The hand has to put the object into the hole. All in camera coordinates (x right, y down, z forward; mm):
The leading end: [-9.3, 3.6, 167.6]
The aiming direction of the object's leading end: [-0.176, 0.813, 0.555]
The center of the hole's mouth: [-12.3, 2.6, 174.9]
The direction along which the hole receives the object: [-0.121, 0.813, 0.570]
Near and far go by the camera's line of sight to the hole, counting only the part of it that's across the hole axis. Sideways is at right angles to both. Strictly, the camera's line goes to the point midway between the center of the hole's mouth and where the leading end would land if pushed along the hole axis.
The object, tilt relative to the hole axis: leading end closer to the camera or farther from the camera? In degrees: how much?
Closer, 1°
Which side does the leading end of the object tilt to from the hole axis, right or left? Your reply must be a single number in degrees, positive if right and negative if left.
-3
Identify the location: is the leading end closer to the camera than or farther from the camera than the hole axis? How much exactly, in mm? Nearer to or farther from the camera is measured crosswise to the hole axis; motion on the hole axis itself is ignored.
Closer, 7 mm
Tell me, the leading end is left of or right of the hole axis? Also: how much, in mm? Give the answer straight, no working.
Right, 3 mm
